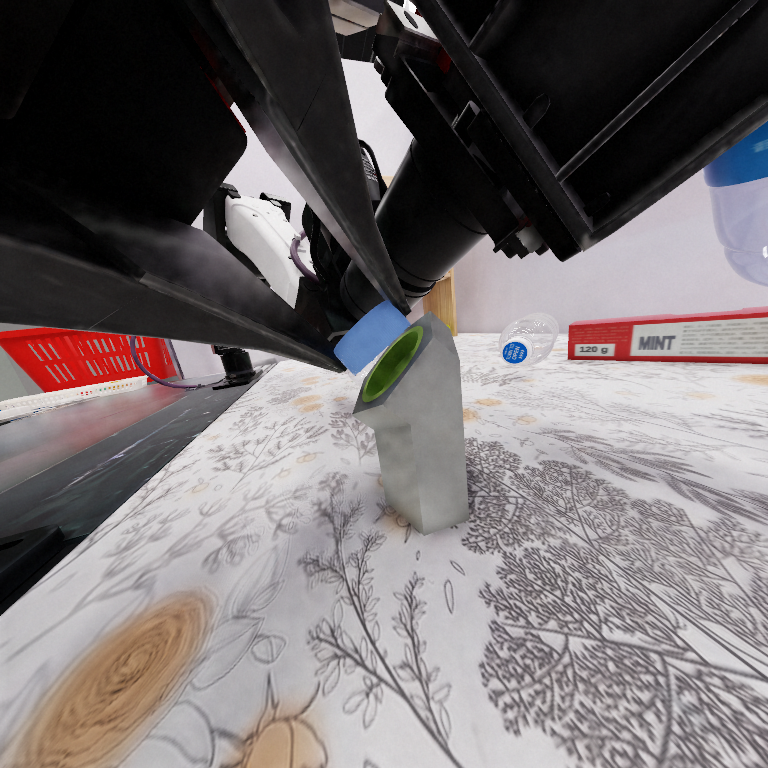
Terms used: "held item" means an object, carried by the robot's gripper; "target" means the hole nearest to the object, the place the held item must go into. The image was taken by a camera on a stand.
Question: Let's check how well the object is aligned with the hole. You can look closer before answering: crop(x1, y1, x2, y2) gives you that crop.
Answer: crop(320, 300, 480, 460)
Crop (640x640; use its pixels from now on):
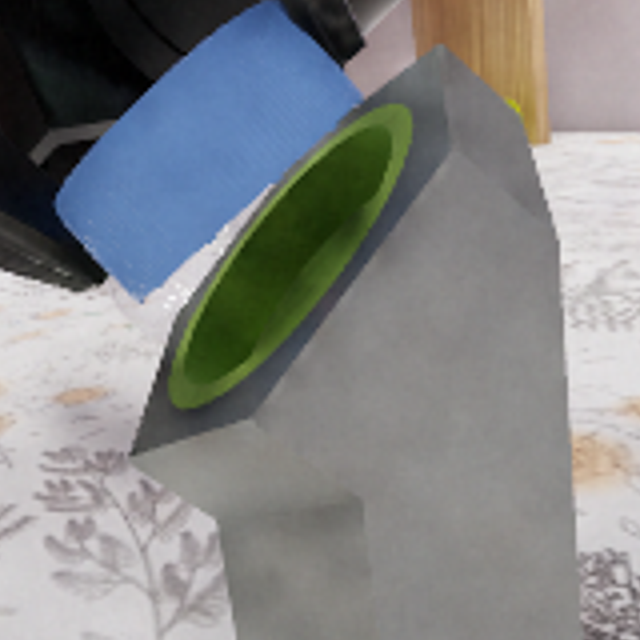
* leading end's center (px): (250, 203)
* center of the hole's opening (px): (281, 253)
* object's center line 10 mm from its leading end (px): (187, 132)
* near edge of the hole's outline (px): (319, 284)
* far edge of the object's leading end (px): (244, 205)
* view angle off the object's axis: 89°
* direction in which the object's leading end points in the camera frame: [0.67, 0.73, 0.12]
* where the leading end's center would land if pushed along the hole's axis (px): (295, 238)
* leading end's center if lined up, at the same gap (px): (236, 218)
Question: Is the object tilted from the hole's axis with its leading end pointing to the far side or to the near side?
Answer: near side
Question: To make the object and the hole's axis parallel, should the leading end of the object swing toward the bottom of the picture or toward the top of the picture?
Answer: up
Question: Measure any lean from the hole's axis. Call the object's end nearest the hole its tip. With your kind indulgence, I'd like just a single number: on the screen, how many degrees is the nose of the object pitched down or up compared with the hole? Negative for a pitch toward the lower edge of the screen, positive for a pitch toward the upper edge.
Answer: -10°
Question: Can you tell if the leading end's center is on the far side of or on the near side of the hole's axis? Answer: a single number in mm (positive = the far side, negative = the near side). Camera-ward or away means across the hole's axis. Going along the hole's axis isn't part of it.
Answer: -1.0
